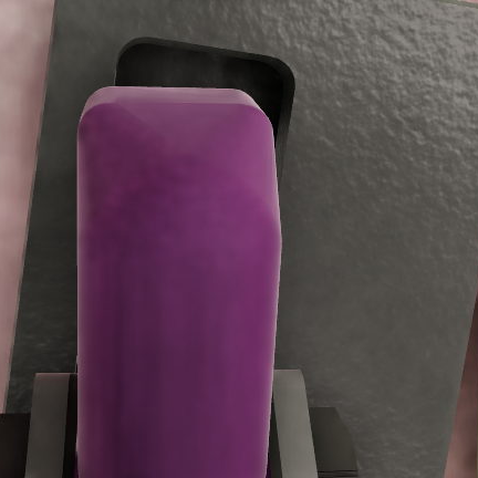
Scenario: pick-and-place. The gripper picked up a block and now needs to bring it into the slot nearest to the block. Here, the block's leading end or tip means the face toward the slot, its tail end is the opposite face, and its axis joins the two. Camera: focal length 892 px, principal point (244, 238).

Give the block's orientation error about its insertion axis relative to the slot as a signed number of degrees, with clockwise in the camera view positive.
-7°
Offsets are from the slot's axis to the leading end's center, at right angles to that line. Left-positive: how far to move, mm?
-3 mm
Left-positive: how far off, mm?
3 mm
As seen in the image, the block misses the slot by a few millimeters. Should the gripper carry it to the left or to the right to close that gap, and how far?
To the right, 3 mm
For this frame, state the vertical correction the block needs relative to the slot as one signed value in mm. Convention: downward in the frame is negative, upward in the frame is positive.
+6 mm
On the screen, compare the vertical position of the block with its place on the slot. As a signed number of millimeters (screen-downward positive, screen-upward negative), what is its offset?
+6 mm
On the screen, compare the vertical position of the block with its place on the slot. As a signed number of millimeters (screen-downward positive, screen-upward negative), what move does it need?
-6 mm
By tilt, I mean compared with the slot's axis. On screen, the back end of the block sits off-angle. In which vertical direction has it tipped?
Down
